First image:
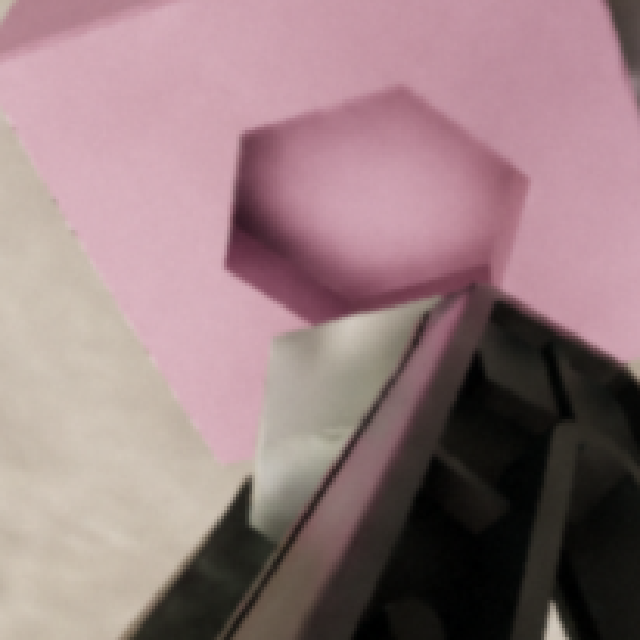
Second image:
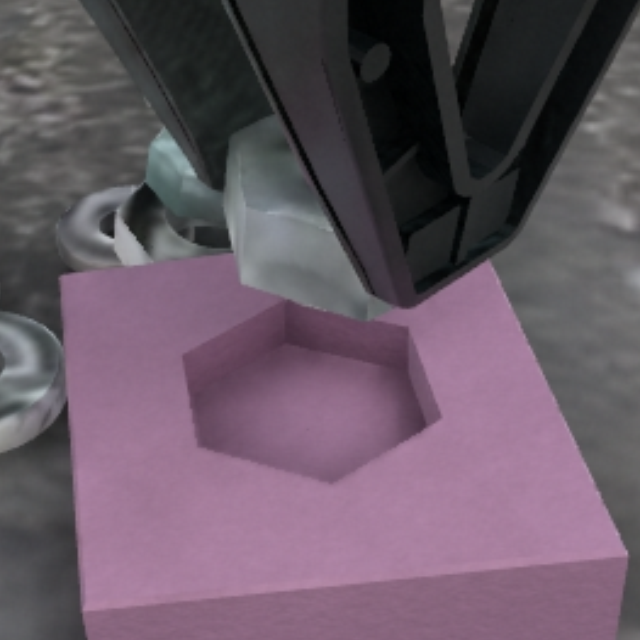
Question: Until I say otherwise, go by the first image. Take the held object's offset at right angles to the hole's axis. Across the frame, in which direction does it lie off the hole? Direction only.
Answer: right
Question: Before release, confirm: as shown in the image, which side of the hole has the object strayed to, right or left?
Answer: Right
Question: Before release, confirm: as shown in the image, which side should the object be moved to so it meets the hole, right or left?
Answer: Left
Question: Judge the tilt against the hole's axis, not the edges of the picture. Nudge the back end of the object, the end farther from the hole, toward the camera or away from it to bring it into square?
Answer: Toward the camera
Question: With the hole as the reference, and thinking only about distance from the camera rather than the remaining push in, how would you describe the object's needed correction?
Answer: Closer to the camera
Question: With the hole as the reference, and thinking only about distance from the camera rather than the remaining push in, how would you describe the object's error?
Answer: Further from the camera than the target
